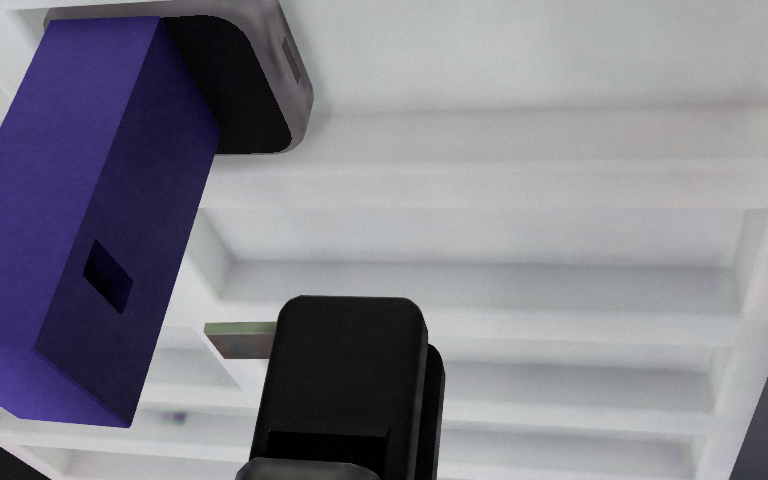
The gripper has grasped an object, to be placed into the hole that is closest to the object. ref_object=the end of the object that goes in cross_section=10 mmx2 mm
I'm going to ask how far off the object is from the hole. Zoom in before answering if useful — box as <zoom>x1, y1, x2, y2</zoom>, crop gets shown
<zoom>0, 50, 430, 480</zoom>
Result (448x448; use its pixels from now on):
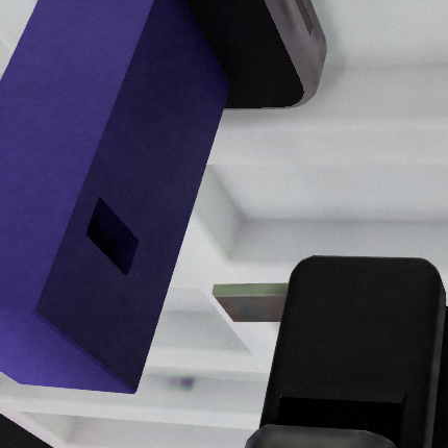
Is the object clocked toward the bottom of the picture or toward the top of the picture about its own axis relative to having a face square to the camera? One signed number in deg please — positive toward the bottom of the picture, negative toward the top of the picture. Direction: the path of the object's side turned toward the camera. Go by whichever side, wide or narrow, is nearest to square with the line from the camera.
-25
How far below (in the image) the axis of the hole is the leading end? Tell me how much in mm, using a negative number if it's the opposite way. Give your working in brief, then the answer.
Leading end at (223, 303), hole at (113, 237)
Gap along the axis ≈ 23.9 mm
Pushed straight in, it lands at (86, 295)
Its miss has a component of 59.3 px toward the bottom of the picture
Scale that way ≈ 6.09 px/mm
Offset = 59.3 / 6.09 = 9.7 mm
=> 9.7
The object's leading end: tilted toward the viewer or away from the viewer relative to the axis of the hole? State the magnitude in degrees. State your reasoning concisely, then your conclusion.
If it were straight, the object would be seen about 65° from end-on
It's seen about 70° from end-on
Its tail end leans 70 - 65 = 5° away from the viewer, so its leading end points toward the viewer
=> Toward, 5 deg
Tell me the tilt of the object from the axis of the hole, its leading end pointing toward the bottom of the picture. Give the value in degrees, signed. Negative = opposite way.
4
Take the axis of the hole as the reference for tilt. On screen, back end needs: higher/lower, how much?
Lower, 4°
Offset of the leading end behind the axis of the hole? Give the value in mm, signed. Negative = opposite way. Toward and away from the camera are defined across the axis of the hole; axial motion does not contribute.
-6.7
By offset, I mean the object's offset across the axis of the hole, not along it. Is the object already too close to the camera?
Yes
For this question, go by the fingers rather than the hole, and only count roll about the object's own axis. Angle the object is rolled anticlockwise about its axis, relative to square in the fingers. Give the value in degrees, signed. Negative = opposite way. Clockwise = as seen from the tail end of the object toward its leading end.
1
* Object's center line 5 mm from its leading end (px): (254, 303)
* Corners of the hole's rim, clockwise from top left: (99, 195), (139, 240), (127, 277), (85, 234)
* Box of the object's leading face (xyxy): [211, 284, 234, 322]
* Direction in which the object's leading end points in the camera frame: [-0.99, 0.03, 0.16]
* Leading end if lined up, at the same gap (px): (244, 243)
